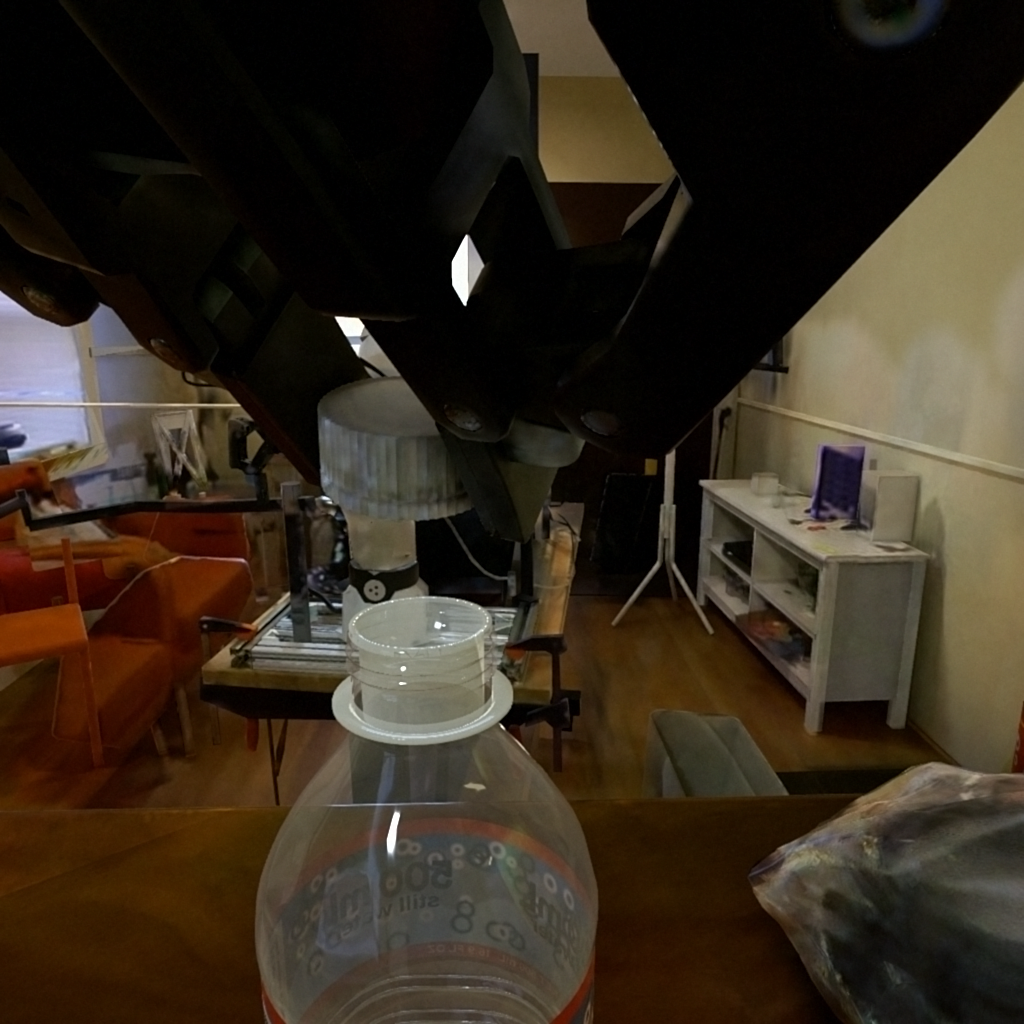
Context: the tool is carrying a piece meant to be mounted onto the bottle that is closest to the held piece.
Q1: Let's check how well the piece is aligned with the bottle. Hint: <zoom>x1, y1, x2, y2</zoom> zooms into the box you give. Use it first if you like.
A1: <zoom>250, 380, 650, 780</zoom>
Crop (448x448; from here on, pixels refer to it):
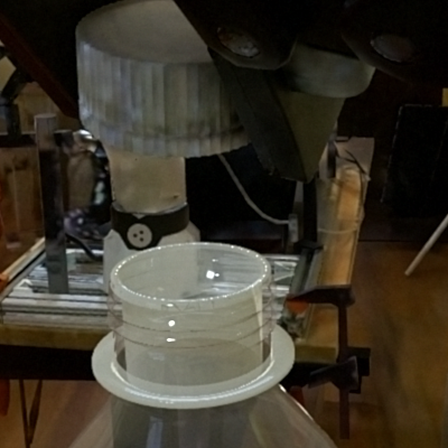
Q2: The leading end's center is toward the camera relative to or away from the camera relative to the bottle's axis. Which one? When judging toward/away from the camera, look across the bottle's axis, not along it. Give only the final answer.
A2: Away
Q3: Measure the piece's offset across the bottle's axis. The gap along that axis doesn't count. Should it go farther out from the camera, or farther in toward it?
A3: Farther in toward the camera, 7.1 mm.
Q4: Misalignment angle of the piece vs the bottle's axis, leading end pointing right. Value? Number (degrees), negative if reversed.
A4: -1
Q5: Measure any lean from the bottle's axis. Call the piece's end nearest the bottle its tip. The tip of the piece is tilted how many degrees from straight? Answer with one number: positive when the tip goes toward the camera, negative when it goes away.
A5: -15°
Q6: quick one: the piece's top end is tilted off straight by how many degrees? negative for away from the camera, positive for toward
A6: +15°
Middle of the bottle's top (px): (191, 269)
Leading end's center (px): (179, 112)
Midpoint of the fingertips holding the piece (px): (208, 99)
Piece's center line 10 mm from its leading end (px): (177, 53)
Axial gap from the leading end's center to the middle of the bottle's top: 23.5 mm
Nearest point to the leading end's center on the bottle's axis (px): (187, 121)
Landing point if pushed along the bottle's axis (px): (183, 253)
